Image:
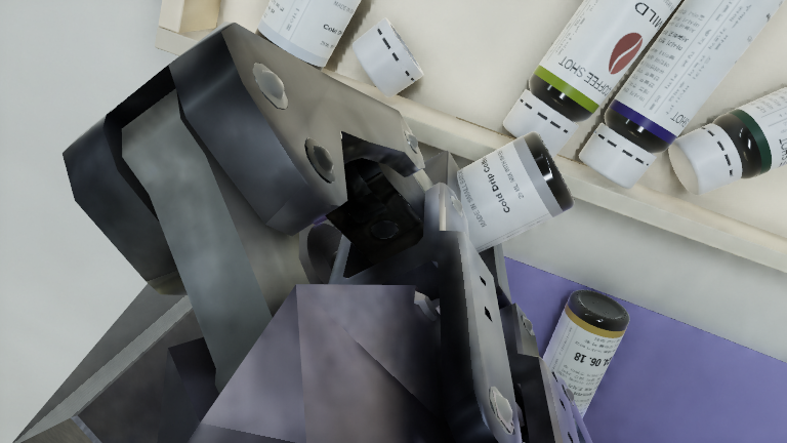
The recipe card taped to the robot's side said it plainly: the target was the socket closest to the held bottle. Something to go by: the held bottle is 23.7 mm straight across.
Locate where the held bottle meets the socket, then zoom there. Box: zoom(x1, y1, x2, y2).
zoom(240, 73, 610, 443)
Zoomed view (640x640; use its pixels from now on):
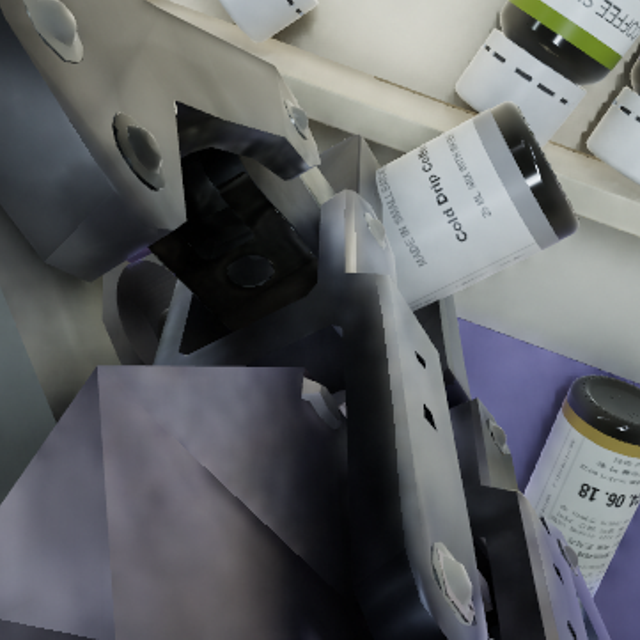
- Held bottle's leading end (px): (185, 349)
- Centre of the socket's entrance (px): (164, 321)
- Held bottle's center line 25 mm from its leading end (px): (303, 288)
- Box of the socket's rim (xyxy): [116, 260, 209, 385]
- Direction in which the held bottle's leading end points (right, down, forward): [-0.84, 0.45, 0.31]
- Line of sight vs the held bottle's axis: 65 degrees
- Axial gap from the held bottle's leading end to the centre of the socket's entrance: 1 mm
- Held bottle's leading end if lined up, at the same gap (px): (170, 318)
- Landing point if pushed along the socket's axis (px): (179, 352)
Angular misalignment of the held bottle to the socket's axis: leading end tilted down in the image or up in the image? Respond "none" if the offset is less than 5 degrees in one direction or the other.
none
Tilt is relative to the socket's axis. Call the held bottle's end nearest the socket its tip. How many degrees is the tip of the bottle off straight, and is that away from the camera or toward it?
8°, toward the camera
